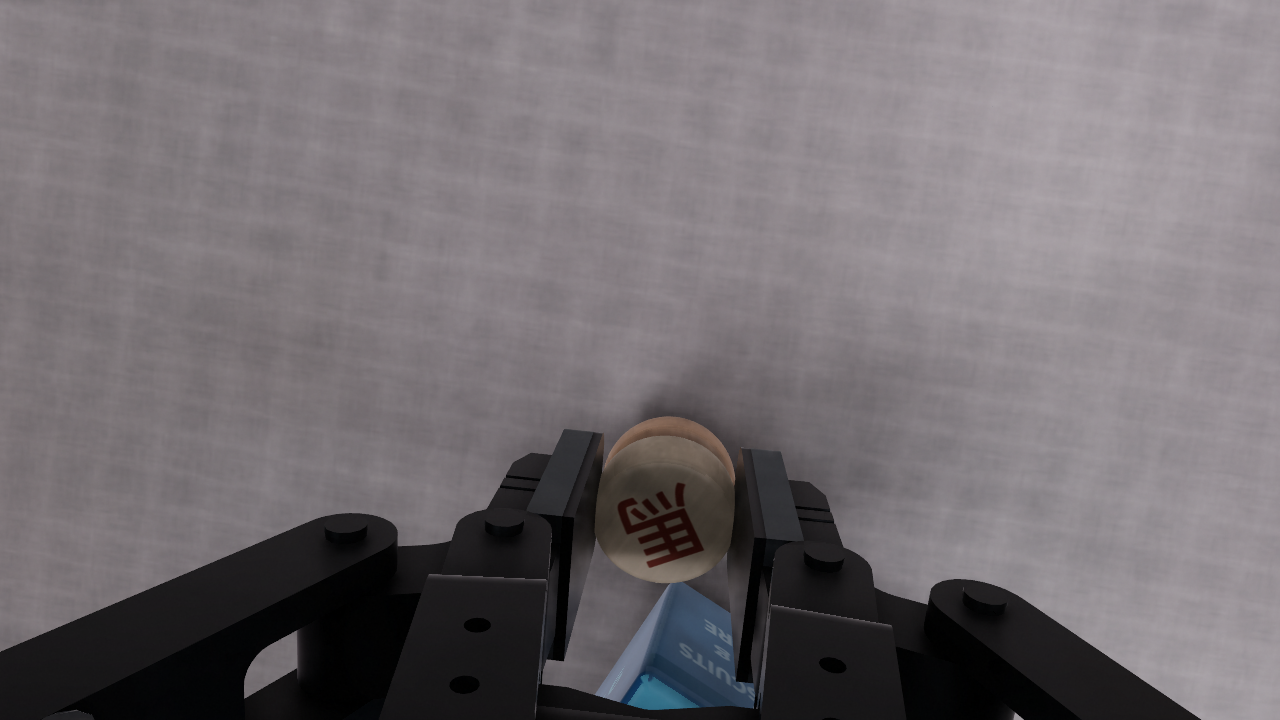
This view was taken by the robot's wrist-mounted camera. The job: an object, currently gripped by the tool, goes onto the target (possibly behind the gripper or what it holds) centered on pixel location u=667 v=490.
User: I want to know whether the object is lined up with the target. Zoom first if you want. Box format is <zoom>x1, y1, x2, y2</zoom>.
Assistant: <zoom>510, 400, 790, 680</zoom>
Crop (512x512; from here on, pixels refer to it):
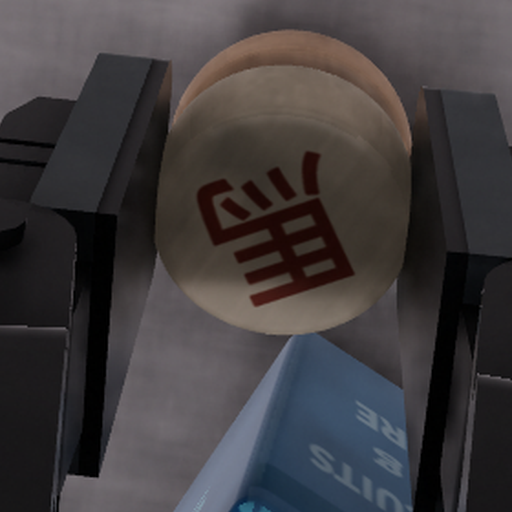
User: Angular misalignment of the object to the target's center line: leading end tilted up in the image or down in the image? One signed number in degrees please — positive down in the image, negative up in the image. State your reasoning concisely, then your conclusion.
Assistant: Leading end at (286, 172)
10 mm back along its center line: (280, 226)
If it were straight, that would be at (282, 200)
The difference has a component of 26.6 px down in the image
At about 10.5 px/mm, that's 26.6 / 10.5 = 2.5 mm
Its rear end leans asin(2.5 / 10) = 14° that way, so its leading end points up in the image
Answer: -14
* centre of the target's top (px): (288, 165)
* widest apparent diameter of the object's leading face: 249 px
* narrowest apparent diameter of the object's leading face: 217 px
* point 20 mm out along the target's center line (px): (281, 222)
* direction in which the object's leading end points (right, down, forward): [0.08, -0.36, 0.93]
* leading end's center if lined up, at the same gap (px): (287, 177)
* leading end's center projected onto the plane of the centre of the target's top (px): (287, 159)
